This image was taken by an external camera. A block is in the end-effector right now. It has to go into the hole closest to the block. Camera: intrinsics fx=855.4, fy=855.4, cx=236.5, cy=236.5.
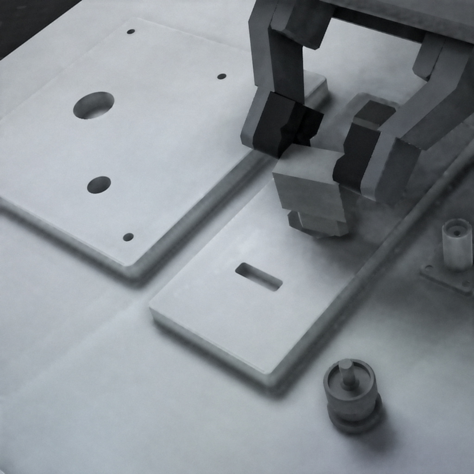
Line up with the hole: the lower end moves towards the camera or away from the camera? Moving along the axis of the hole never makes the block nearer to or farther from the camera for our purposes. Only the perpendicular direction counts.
Away

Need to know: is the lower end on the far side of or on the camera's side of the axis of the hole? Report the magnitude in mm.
6 mm to the camera's side

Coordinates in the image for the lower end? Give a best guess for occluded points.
(326, 222)

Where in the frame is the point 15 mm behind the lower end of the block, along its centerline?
(319, 189)

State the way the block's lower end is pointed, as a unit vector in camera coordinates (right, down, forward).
[0.23, 0.63, 0.74]

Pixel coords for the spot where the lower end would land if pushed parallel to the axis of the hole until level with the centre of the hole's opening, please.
(328, 232)

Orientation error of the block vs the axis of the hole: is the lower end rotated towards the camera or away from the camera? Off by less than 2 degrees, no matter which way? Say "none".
Away

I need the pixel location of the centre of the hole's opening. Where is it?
(313, 221)

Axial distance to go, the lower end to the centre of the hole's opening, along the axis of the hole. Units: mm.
4 mm
